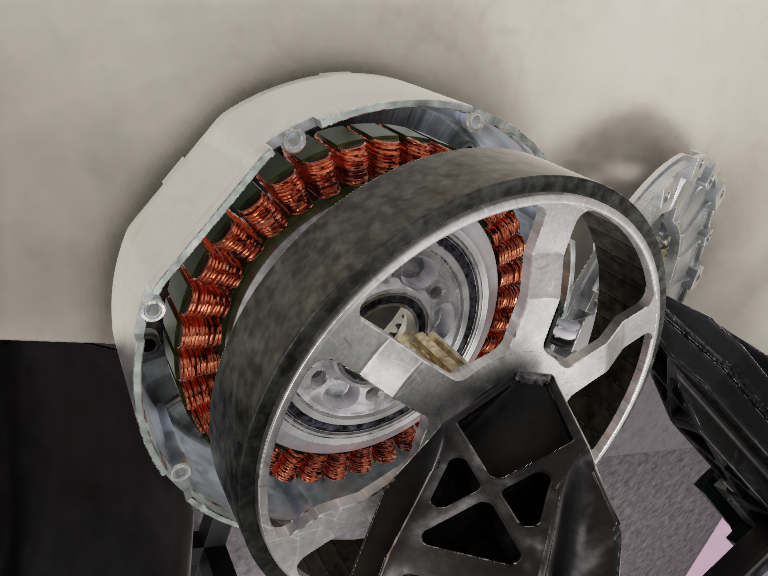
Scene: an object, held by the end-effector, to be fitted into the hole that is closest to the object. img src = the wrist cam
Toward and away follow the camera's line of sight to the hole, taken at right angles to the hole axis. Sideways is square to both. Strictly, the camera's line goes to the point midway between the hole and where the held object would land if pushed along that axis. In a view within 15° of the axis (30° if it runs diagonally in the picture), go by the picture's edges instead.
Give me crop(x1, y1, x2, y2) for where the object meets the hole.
crop(300, 240, 490, 430)
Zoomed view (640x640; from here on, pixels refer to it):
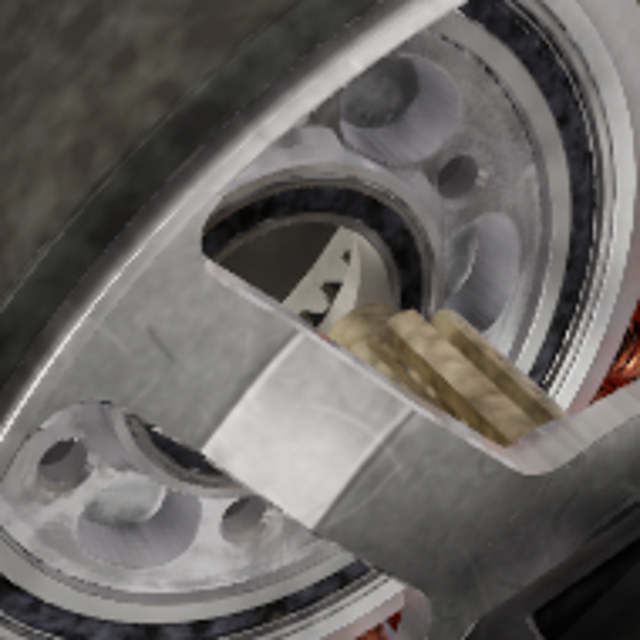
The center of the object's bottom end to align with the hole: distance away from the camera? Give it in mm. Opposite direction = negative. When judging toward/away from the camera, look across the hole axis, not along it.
-3.3
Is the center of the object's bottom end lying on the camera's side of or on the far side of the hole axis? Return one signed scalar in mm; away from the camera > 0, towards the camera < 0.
3.3
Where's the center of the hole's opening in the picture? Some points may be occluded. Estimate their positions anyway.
[283, 335]
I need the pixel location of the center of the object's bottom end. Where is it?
[362, 346]
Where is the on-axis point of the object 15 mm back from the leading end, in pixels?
[504, 487]
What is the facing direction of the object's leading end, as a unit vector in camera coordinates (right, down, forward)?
[-0.49, -0.44, 0.75]
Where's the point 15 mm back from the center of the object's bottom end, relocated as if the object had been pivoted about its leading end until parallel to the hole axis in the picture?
[502, 486]
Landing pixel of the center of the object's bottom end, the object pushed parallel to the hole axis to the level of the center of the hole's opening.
[345, 329]
